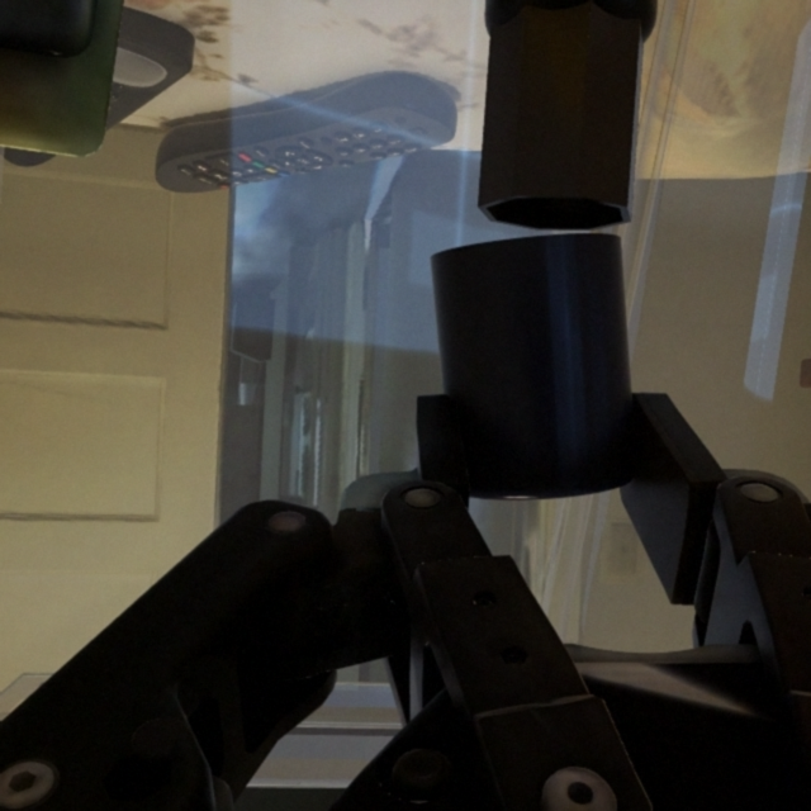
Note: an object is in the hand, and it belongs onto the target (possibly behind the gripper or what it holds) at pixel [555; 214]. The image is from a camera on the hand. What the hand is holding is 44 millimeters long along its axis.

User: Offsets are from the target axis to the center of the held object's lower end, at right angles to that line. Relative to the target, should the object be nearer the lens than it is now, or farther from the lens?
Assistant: Farther

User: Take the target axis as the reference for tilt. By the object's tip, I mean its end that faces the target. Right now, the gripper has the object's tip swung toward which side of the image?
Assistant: Left

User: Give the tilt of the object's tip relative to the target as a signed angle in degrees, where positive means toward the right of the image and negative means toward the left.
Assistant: -9°

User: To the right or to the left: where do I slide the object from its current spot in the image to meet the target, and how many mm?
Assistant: To the right, 5 mm

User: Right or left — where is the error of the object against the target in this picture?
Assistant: Left

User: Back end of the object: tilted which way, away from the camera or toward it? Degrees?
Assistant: Away from the camera, 5°

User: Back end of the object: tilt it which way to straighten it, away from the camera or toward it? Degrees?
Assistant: Toward the camera, 5°

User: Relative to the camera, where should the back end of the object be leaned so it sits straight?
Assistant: Toward the camera
